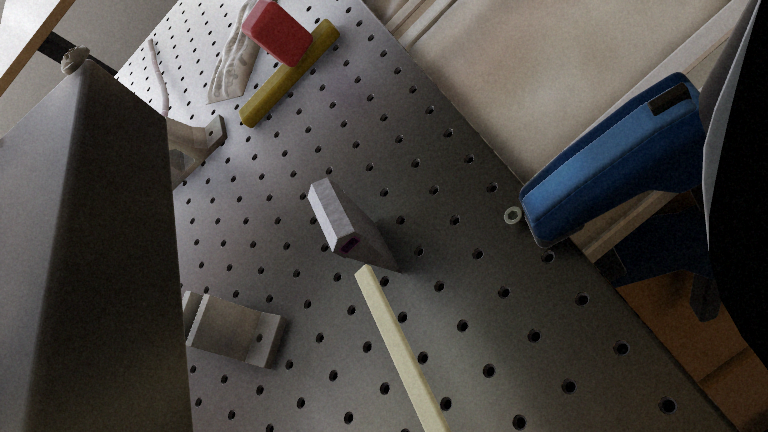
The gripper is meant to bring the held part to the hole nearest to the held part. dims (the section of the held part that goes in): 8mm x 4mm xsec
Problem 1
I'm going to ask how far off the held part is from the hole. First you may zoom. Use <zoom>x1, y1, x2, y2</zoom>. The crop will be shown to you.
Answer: <zoom>290, 200, 430, 340</zoom>
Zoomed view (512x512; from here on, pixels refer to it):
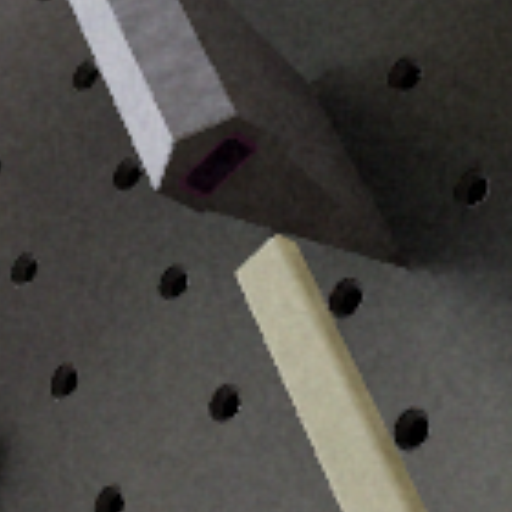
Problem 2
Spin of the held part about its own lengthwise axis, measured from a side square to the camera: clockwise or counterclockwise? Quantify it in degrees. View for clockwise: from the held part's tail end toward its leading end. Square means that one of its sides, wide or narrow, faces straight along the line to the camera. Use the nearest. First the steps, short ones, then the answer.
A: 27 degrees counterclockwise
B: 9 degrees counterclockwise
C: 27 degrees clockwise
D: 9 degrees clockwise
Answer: Across its leading end, its midline runs from x=242, y=277 to x=286, y=234
Square to the camera, that would run from x=234, y=270 to x=294, y=241
So it's rolled about 27° counterclockwise
So: A
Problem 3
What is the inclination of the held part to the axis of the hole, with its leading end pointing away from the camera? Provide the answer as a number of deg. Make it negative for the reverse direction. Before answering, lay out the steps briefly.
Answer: If it were straight, the held part would be seen about 51° from end-on
It's seen about 50° from end-on
Its tail end leans 51 - 50 = 1° toward the camera, so its leading end points away from the camera
So: 1
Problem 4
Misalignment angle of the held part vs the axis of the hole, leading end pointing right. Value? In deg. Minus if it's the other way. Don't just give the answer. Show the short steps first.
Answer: Leading end at x=264, y=256
30 mm back along its center line: x=352, y=443
If it were straight, that would be at x=356, y=444
The difference has a component of 3.3 px left
At about 8.98 px/mm, that's 3.3 / 8.98 = 0.4 mm
Its tail end leans asin(0.4 / 30) = 1° that way, so its leading end points right
So: 1
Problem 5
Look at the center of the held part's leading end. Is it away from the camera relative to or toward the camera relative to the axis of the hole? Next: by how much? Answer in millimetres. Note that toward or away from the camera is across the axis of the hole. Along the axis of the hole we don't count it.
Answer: toward, 5.2 mm
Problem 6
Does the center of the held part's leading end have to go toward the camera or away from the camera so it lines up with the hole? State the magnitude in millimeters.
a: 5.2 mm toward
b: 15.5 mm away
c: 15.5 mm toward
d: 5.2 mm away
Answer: d
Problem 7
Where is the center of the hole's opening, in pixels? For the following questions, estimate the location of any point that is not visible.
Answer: x=218, y=165
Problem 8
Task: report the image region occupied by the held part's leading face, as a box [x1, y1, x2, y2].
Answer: [234, 231, 294, 280]
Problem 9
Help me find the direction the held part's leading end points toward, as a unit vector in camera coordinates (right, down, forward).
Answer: [-0.35, -0.63, 0.69]
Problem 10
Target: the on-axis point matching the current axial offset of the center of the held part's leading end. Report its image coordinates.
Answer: x=274, y=280
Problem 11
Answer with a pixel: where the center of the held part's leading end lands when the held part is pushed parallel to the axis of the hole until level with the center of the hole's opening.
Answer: x=208, y=140
